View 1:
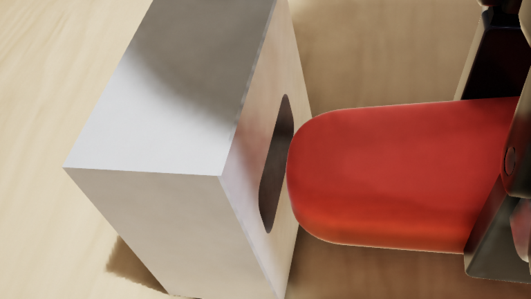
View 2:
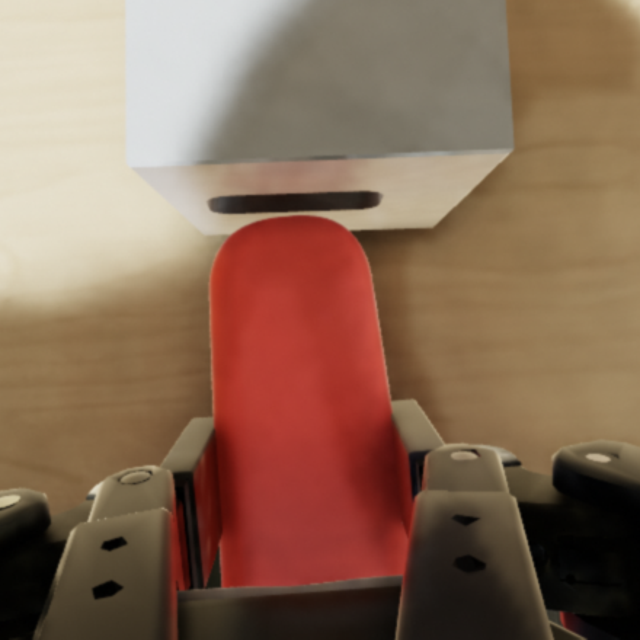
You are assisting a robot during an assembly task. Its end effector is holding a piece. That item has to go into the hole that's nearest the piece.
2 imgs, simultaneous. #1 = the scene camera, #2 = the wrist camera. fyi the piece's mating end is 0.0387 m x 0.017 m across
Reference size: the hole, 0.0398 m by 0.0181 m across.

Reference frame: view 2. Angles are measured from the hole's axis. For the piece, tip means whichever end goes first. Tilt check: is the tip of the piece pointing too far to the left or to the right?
left
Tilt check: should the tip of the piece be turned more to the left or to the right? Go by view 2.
right
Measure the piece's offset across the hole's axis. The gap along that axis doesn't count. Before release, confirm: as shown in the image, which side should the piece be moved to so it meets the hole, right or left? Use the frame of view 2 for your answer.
Right
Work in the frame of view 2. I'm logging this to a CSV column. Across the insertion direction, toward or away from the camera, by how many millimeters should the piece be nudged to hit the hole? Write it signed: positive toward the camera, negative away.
2
